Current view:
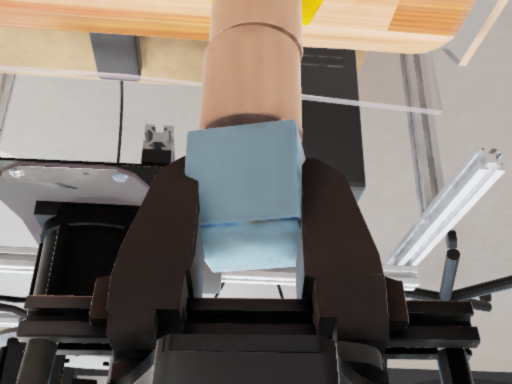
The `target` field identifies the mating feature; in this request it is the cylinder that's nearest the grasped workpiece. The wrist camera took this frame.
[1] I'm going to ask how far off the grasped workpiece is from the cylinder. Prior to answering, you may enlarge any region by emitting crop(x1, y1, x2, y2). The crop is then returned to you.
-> crop(130, 80, 350, 300)
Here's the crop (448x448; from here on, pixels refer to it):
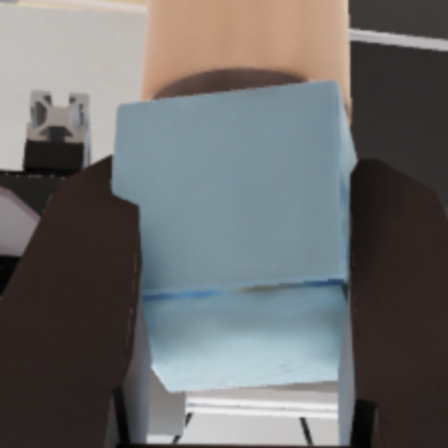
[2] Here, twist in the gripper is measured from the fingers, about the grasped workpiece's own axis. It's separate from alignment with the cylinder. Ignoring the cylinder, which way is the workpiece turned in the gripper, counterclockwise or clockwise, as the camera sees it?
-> It's turned counterclockwise in the gripper.
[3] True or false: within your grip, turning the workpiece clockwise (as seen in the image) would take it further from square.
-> False
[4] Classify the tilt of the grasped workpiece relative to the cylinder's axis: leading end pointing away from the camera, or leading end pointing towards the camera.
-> Away
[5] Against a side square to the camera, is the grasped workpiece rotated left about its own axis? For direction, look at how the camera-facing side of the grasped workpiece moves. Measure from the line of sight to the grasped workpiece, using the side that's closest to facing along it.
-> Yes
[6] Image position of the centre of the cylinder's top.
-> [245, 127]
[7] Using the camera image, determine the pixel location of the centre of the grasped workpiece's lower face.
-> [248, 151]
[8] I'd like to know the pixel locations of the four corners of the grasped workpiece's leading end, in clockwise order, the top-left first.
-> [114, 100], [337, 75], [367, 196], [174, 215]
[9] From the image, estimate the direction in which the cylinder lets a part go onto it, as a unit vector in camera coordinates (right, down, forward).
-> [0.01, -0.89, 0.46]
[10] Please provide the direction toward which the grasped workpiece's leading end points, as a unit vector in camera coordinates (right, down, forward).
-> [0.01, -0.87, 0.48]
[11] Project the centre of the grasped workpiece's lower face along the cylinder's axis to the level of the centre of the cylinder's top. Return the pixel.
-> [248, 130]
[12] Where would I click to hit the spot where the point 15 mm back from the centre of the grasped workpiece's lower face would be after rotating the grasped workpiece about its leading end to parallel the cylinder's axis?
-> [246, 249]
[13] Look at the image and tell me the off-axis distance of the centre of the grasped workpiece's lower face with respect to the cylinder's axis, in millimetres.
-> 1
